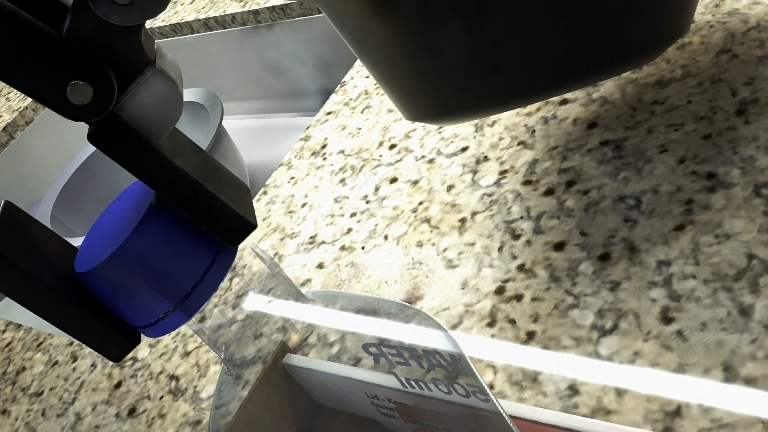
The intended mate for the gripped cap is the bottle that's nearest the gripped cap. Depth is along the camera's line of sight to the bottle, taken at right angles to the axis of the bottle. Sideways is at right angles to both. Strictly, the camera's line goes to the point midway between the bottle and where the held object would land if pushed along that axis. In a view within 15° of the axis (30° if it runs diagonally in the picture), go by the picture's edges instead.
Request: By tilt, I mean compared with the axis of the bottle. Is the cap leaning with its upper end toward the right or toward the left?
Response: Its upper end is leaning toward the left.
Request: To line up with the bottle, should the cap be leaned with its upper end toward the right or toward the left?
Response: Its upper end should be leaned toward the right.
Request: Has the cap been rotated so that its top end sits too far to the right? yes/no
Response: no
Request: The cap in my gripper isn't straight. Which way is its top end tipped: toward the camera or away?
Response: Away from the camera.
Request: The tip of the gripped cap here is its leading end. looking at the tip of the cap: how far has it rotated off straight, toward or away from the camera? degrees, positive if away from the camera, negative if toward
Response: -8°
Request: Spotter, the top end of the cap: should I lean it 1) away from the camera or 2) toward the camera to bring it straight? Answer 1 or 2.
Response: 2
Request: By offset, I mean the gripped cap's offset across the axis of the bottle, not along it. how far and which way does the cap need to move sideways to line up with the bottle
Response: 4.1 mm right
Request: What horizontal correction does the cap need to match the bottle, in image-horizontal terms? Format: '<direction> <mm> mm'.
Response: right 4.1 mm
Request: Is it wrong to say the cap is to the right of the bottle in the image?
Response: Yes
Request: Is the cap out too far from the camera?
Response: No
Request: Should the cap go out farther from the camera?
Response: Yes
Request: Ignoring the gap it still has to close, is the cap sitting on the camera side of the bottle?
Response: Yes
